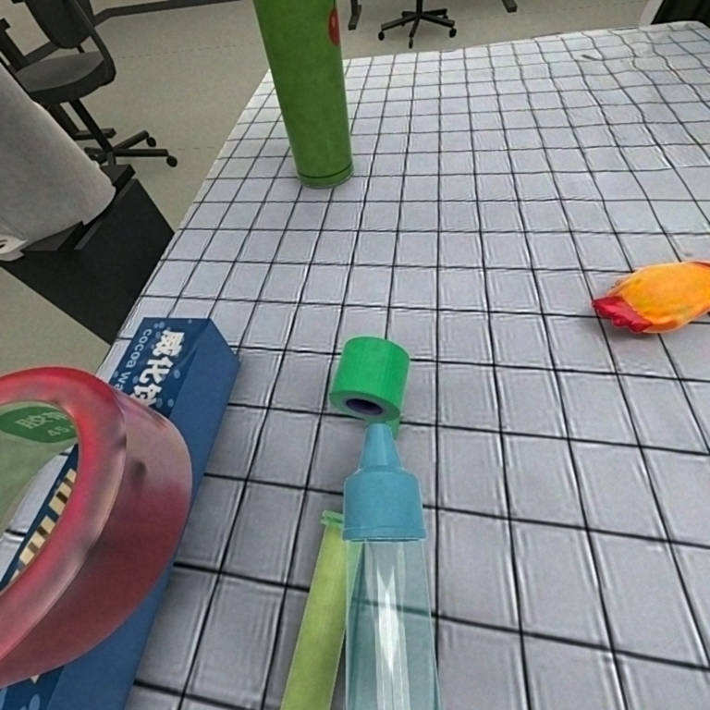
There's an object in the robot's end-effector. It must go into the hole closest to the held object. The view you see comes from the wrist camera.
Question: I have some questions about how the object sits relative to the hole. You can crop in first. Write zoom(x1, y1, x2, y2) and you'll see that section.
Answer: zoom(280, 350, 460, 530)
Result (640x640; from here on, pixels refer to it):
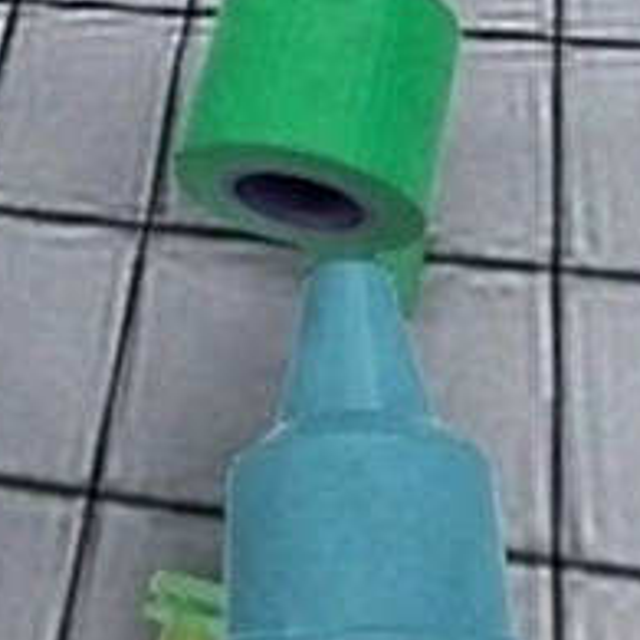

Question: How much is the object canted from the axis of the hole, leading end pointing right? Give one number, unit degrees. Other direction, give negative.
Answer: -14

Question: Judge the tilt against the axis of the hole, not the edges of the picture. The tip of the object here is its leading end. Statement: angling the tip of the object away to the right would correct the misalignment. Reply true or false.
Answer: true

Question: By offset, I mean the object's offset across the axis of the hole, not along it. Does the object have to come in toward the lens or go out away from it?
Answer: out

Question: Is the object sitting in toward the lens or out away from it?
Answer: in
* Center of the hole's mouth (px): (297, 202)
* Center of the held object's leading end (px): (348, 272)
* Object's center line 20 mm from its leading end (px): (356, 423)
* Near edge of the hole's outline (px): (301, 177)
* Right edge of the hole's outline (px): (364, 218)
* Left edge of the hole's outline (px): (231, 186)
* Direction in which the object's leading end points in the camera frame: [-0.01, -0.84, 0.54]
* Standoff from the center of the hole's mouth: 10.0 mm
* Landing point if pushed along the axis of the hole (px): (362, 204)
